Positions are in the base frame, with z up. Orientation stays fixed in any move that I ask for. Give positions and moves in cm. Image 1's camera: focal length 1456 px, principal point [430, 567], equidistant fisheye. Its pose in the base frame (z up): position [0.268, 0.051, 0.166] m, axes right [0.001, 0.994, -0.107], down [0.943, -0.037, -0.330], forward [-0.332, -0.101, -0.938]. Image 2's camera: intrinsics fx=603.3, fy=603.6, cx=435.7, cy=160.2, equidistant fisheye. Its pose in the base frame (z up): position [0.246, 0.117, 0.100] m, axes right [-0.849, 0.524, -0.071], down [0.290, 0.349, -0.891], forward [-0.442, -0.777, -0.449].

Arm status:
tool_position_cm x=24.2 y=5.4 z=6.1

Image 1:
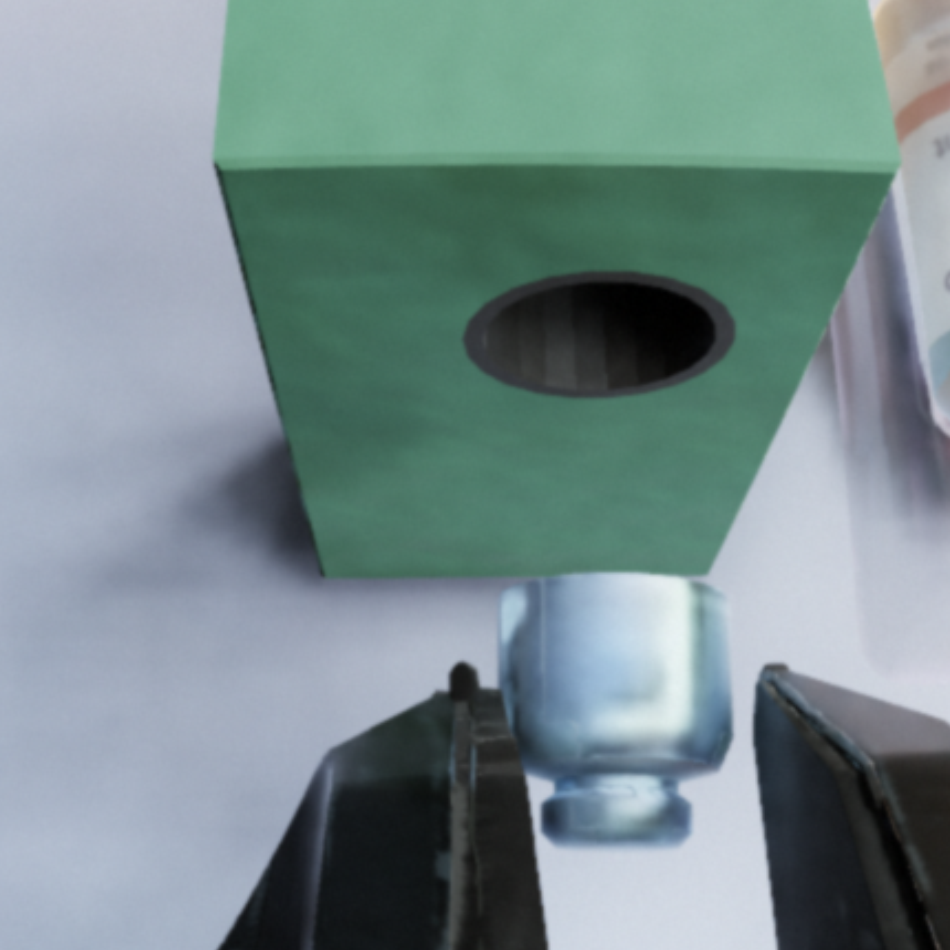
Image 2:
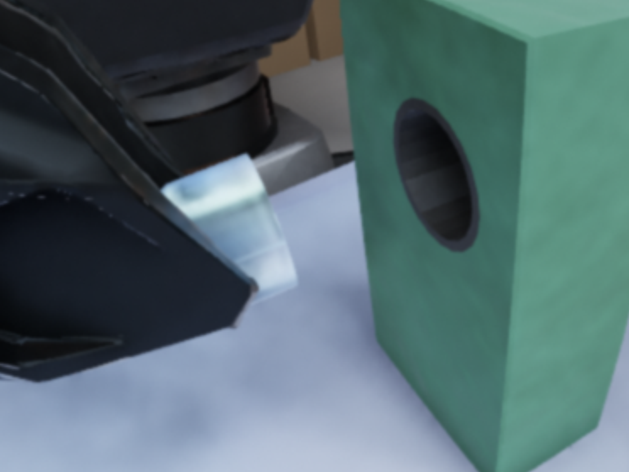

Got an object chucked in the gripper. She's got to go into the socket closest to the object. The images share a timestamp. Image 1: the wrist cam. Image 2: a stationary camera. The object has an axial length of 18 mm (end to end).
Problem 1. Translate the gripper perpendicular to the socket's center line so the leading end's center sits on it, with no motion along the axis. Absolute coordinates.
x=24.2 y=5.4 z=5.9
